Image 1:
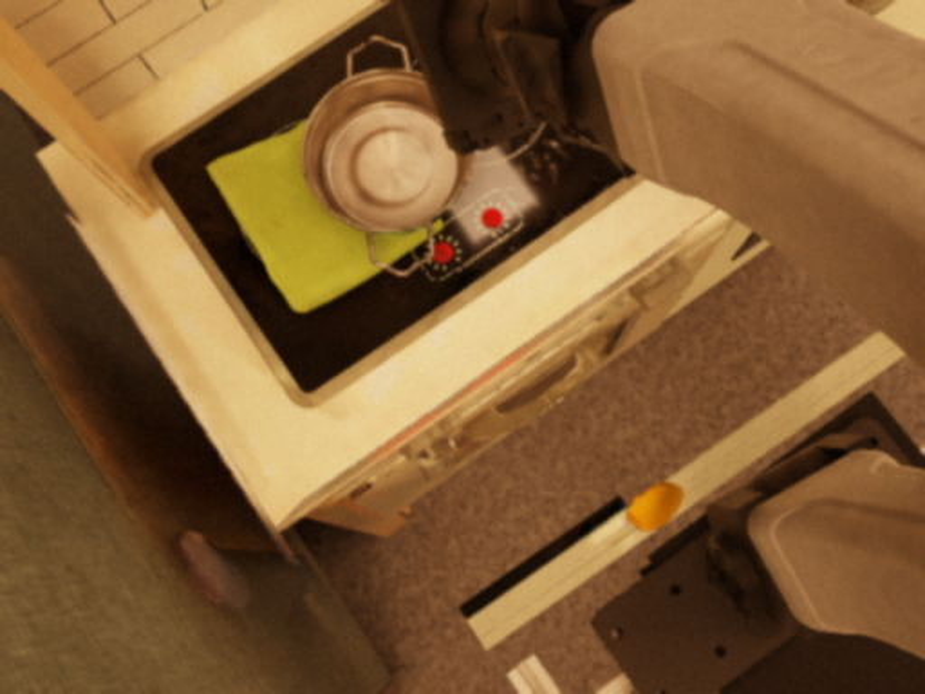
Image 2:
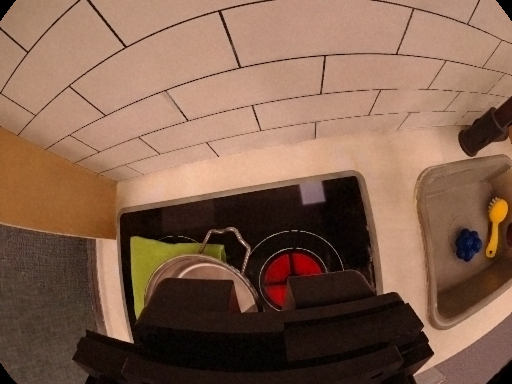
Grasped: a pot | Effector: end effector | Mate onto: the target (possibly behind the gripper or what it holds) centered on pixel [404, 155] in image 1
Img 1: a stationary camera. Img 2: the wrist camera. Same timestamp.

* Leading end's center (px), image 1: (392, 167)
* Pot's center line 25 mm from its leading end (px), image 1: (388, 151)
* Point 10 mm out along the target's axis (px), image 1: (403, 148)
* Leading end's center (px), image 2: (211, 307)
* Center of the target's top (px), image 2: (230, 293)
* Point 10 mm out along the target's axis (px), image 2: (227, 295)
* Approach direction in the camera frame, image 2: [0.17, 0.24, 0.96]
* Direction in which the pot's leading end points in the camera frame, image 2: [0.17, 0.23, 0.96]
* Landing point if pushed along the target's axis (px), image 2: (218, 302)
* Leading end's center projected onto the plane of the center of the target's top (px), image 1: (395, 178)
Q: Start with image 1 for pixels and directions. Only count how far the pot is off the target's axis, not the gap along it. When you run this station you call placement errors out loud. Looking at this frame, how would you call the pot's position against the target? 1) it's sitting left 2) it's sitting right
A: 1
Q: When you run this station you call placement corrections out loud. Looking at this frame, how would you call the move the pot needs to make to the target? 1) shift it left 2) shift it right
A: 2
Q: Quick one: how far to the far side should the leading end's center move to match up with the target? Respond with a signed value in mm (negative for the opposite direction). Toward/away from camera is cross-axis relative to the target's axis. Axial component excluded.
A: 13.4
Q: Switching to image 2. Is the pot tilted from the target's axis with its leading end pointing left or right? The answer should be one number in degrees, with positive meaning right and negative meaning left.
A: 0
